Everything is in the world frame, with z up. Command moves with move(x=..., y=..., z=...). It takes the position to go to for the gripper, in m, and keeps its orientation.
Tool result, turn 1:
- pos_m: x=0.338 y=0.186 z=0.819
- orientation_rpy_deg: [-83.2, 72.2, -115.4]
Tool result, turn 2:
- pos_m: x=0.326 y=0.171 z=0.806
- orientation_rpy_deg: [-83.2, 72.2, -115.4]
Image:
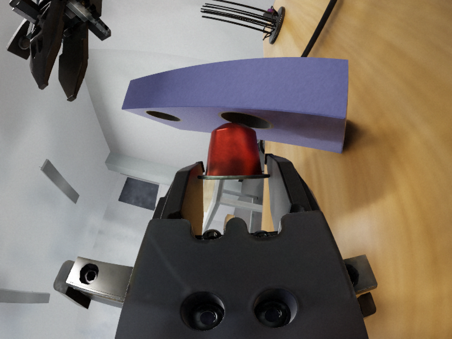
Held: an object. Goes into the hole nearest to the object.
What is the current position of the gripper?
x=0.326 y=0.171 z=0.806
